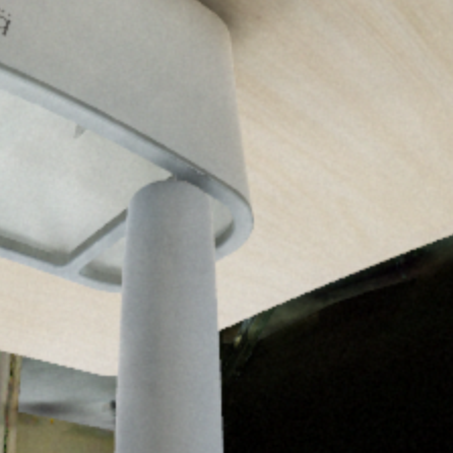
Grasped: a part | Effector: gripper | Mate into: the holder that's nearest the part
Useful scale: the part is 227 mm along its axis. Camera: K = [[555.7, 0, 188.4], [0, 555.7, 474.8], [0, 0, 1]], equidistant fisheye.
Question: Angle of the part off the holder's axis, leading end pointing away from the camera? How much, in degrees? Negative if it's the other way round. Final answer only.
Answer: 7
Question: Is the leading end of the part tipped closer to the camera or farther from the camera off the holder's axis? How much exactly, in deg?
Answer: farther, 7 degrees
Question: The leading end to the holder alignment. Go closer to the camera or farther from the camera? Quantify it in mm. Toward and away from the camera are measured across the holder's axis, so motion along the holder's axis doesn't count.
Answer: farther, 31.2 mm
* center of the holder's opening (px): [160, 250]
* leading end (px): [169, 207]
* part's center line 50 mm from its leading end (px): [168, 349]
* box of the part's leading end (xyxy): [128, 177, 211, 234]
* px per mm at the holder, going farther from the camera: 1.6
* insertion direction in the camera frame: [-0.01, -0.98, 0.18]
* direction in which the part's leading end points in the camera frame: [-0.01, -0.95, 0.31]
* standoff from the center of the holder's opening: 5.0 mm
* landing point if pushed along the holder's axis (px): [169, 194]
